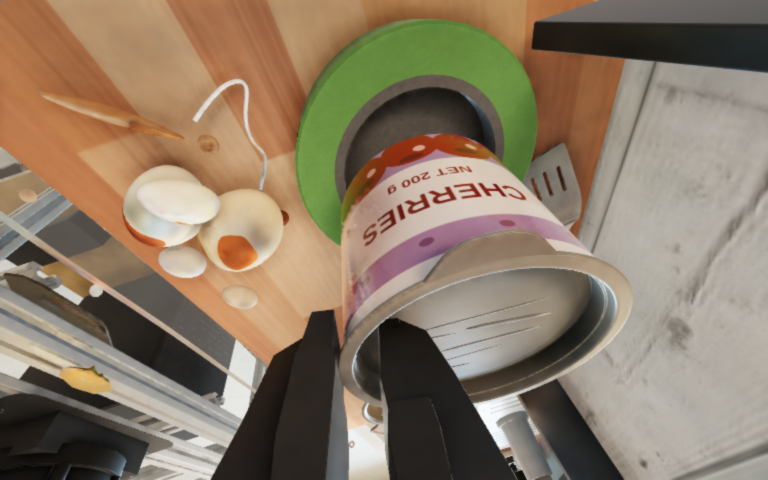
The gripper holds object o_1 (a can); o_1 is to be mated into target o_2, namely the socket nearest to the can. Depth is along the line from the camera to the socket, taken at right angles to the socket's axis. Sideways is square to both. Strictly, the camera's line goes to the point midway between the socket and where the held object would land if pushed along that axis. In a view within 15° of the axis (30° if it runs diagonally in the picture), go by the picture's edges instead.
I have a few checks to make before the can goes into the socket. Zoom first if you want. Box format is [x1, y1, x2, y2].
[200, 0, 650, 450]
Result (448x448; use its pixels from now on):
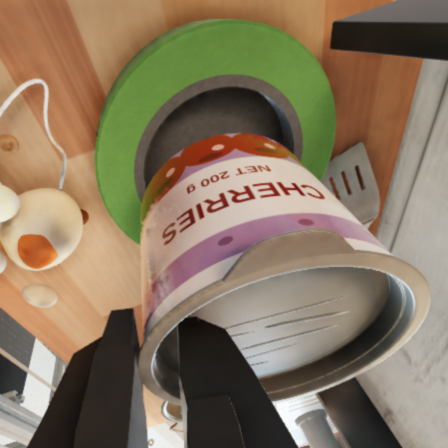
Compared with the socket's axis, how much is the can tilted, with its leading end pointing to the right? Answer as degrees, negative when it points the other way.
4
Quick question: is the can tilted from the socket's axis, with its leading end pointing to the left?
no
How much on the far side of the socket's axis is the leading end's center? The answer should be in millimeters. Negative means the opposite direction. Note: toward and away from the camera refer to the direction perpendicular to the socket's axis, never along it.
2.3
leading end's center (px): (224, 216)
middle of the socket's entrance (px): (220, 172)
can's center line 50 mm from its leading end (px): (272, 338)
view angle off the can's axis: 39°
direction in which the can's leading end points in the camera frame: [-0.12, -0.65, 0.75]
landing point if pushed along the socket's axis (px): (207, 186)
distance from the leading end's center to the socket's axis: 8.2 mm
